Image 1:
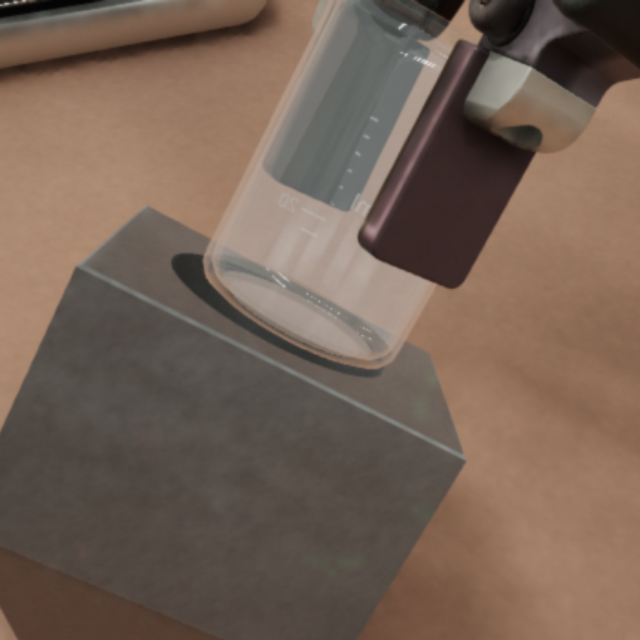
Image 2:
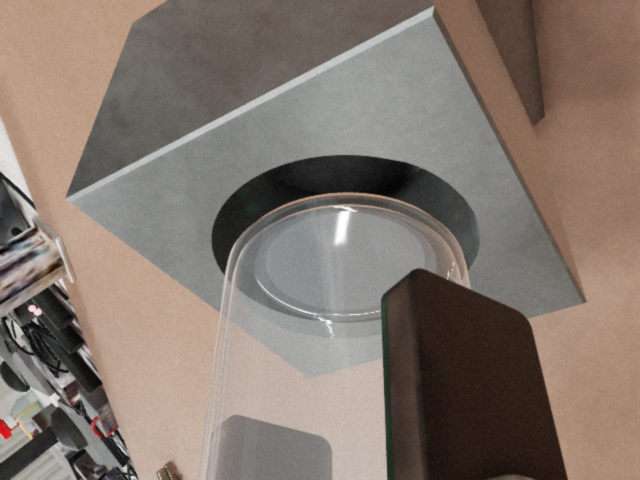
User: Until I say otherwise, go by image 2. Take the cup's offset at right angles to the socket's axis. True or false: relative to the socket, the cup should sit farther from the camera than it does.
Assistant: False
